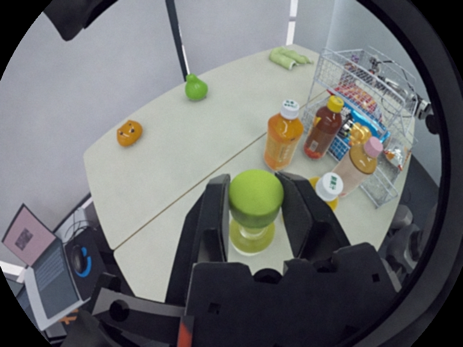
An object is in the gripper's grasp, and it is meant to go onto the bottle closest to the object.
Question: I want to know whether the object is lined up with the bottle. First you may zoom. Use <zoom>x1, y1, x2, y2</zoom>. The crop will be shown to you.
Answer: <zoom>190, 160, 300, 270</zoom>
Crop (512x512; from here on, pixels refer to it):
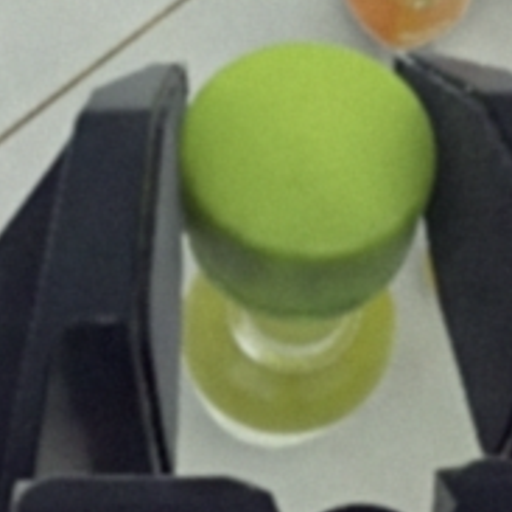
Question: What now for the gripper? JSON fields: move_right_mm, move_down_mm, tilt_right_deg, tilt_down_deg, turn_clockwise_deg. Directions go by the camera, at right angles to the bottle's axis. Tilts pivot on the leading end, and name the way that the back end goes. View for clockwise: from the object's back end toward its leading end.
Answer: {"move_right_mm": 4.4, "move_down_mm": -5.8, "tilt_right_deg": 0, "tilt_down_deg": 11, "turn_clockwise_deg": 0}
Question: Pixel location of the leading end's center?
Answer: (299, 216)
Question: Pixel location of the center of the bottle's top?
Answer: (298, 290)
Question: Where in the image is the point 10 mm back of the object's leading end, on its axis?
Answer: (303, 176)
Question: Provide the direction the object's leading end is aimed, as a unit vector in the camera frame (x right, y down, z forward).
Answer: [0.06, 0.63, 0.77]
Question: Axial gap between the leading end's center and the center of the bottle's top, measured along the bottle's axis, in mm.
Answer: Hard to tell from nearly end-on: about 61 to 79 mm. A look from the side would settle it.
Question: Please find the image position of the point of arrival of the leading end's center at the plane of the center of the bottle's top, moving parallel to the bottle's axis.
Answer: (279, 318)
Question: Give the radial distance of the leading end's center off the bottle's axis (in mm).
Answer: 7
